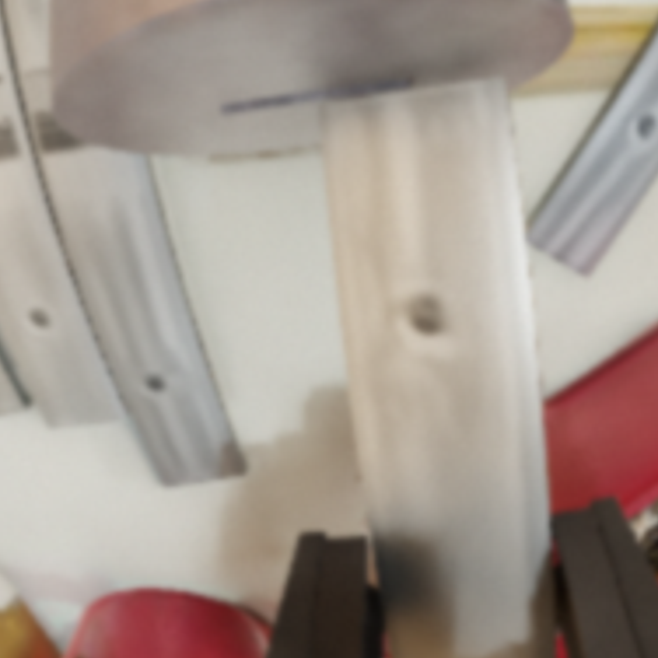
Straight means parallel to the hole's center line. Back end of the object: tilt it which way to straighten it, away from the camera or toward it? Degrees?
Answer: Toward the camera, 2°

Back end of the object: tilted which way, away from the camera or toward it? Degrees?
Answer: Away from the camera, 2°

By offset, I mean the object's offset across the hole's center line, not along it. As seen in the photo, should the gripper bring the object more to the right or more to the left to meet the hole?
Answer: It should bring it more to the left.

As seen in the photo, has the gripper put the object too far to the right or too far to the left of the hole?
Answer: It has put it too far to the right.

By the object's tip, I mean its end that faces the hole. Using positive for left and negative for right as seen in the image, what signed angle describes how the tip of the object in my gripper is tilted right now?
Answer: -4°

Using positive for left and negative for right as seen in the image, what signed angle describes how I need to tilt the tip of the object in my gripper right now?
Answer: 4°

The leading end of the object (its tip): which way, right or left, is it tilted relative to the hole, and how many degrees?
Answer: Right, 4°
